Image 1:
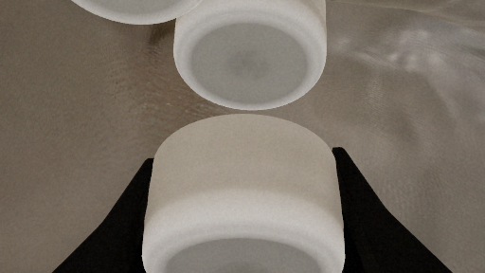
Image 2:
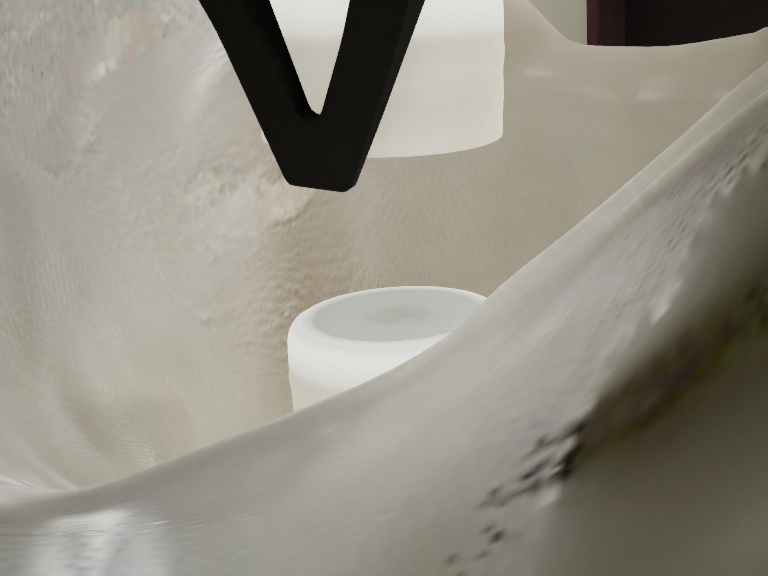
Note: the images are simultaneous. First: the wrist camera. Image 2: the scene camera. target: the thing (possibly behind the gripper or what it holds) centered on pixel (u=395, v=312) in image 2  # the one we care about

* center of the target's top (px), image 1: (250, 67)
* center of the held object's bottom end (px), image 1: (244, 174)
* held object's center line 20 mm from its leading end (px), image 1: (243, 235)
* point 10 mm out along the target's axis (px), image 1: (249, 90)
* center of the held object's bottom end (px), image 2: (382, 132)
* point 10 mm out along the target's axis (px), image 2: (392, 271)
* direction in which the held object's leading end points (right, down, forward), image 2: [0.02, 0.94, 0.34]
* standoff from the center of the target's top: 4.23 cm
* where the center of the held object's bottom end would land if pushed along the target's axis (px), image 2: (395, 312)
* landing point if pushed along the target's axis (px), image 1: (249, 68)
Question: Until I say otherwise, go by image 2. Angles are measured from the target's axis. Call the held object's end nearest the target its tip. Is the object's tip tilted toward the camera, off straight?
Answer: No.
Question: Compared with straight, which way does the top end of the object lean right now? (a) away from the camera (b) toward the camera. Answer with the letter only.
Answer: b
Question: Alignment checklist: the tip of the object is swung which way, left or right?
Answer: left
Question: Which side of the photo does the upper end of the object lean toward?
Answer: The right.
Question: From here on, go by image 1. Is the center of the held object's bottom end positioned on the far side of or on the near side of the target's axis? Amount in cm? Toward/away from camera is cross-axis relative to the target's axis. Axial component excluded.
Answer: 0.01 cm to the far side
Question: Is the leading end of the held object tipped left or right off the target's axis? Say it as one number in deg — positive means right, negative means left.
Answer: -1
